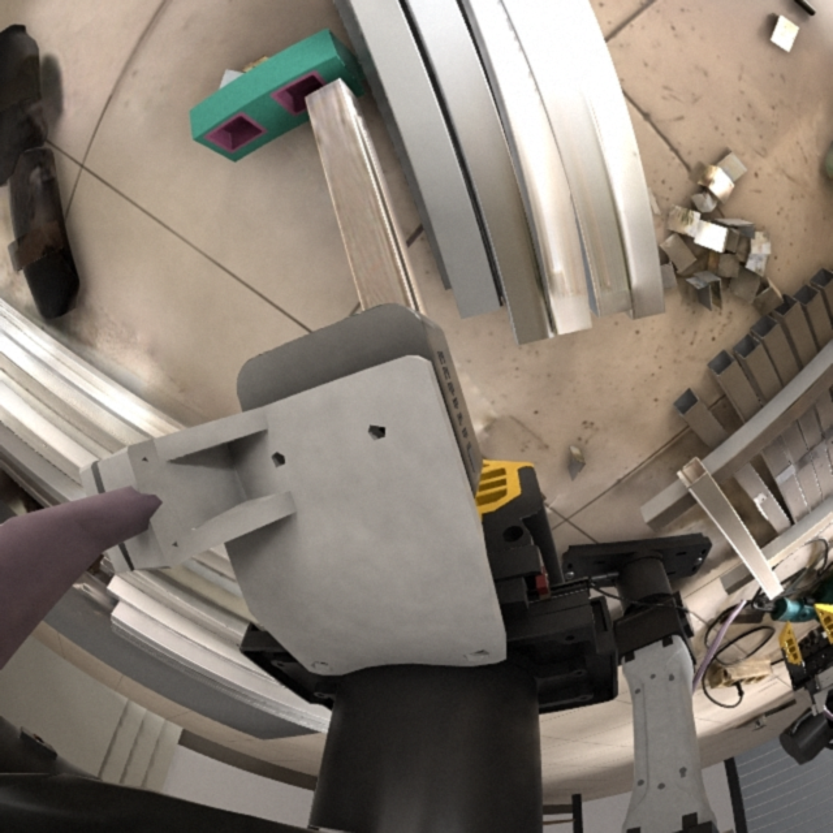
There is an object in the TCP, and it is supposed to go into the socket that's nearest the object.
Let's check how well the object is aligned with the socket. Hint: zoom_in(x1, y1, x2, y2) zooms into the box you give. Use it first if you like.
zoom_in(250, 30, 420, 200)
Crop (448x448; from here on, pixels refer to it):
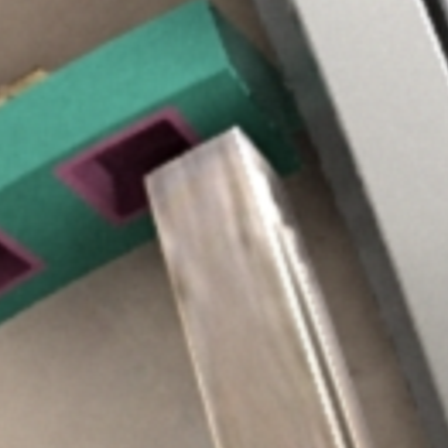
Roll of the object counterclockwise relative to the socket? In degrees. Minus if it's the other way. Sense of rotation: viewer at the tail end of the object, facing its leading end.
2.6
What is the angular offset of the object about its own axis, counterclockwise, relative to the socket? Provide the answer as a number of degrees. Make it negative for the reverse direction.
2.6
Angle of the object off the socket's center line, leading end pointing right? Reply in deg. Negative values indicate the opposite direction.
0.6
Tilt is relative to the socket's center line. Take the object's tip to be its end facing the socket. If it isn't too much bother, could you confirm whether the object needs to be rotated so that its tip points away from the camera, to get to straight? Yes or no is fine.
No
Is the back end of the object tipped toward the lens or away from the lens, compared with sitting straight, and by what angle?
Toward the lens, 5.1°
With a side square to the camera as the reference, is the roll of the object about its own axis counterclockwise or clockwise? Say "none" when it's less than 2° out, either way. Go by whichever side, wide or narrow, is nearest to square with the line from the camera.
counterclockwise
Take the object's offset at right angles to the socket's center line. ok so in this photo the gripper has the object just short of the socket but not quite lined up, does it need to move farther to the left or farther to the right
farther to the left
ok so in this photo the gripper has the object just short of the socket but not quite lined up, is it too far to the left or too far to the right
too far to the right
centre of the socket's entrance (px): (142, 169)
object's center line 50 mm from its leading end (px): (267, 349)
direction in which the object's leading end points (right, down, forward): [-0.28, -0.96, 0.01]
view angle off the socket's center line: 48.6°
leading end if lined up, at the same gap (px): (151, 199)
